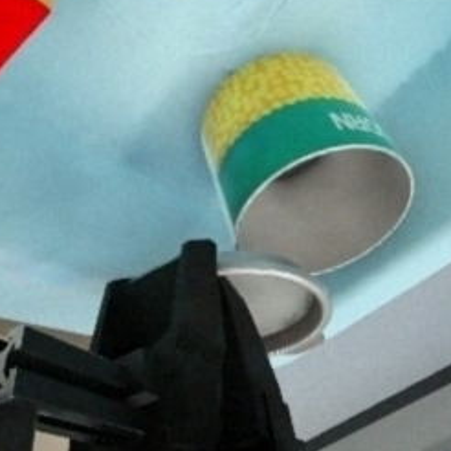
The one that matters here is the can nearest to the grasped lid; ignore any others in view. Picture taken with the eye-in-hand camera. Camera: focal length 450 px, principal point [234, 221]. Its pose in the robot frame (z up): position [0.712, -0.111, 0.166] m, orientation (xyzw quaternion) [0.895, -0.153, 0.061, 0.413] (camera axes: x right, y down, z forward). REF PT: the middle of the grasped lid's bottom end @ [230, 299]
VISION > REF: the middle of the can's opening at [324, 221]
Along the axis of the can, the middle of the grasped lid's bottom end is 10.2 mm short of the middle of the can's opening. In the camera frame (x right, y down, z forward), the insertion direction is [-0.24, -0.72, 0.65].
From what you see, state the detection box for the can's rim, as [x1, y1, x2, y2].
[237, 148, 411, 276]
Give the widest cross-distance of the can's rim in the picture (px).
186 px
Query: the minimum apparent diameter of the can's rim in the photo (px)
109 px
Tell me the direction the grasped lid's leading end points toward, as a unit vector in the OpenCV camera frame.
[-0.07, -0.77, 0.63]
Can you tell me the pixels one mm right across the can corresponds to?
3.2
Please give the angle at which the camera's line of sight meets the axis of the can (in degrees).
54°
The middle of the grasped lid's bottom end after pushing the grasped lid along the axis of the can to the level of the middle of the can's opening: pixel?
[223, 274]
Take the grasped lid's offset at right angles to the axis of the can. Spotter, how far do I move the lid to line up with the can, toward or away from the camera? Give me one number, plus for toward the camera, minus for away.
+7.5 mm
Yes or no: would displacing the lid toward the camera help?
Yes
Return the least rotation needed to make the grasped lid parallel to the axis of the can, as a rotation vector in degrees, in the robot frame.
[0, 10, 0]
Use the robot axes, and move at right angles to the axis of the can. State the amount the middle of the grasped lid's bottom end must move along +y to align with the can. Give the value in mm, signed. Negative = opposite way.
+9.5
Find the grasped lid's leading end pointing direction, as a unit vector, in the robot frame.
[0.17, 0.01, -0.99]
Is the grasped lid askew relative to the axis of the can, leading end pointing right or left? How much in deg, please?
right, 10°
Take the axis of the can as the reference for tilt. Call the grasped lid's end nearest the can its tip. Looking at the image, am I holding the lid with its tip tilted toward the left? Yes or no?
No
